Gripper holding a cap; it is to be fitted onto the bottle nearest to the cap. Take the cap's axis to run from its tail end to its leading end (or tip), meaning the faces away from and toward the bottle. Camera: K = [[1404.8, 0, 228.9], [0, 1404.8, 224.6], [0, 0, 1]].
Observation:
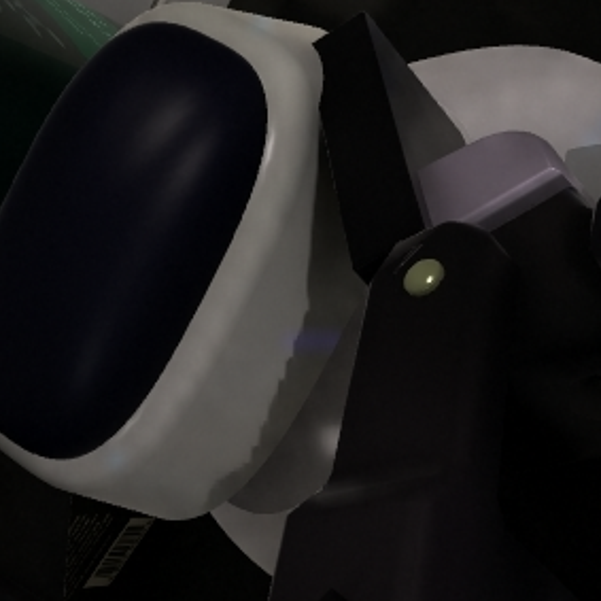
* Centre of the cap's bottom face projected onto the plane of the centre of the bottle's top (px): (326, 297)
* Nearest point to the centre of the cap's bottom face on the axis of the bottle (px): (214, 266)
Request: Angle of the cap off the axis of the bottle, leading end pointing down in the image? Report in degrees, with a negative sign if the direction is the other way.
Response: -1
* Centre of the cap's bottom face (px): (229, 270)
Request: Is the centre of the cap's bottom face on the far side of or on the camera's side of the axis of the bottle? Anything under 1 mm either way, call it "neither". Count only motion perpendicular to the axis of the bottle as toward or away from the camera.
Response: Camera's side
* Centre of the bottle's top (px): (312, 294)
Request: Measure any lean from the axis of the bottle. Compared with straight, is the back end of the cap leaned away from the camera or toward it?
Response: Toward the camera
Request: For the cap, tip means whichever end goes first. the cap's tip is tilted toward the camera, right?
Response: no
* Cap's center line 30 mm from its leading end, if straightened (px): (79, 227)
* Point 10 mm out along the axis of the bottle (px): (278, 284)
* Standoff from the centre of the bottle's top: 26.4 mm
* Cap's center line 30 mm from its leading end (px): (88, 235)
